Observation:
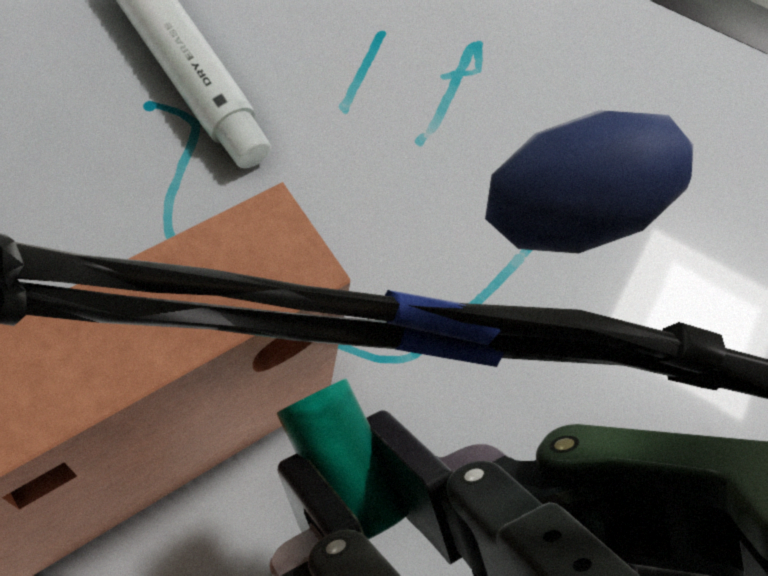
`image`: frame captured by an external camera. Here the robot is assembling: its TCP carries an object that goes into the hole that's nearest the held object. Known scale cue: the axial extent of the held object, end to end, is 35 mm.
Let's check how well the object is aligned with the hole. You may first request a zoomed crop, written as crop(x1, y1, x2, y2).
crop(240, 250, 540, 550)
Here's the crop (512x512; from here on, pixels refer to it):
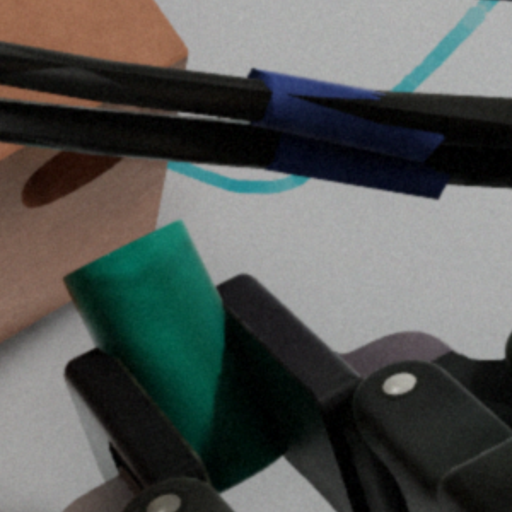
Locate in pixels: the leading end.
[121, 247]
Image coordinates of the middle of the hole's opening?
[82, 163]
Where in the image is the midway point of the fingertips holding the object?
[176, 376]
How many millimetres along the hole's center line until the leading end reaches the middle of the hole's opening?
11.2 mm
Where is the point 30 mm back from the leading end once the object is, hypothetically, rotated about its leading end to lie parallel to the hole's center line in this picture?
[240, 431]
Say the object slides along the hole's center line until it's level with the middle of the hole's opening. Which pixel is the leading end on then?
[79, 182]
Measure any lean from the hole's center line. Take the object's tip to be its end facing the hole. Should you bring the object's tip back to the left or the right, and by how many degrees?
The left, 7°
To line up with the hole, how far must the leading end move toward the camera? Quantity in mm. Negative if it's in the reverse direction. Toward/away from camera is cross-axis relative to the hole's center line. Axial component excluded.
6.9
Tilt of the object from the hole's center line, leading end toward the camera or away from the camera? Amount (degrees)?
Toward, 13°
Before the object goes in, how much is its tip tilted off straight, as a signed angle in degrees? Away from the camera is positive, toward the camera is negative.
-13°
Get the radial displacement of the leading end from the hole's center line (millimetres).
7.1 mm
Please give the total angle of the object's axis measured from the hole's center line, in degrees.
15°
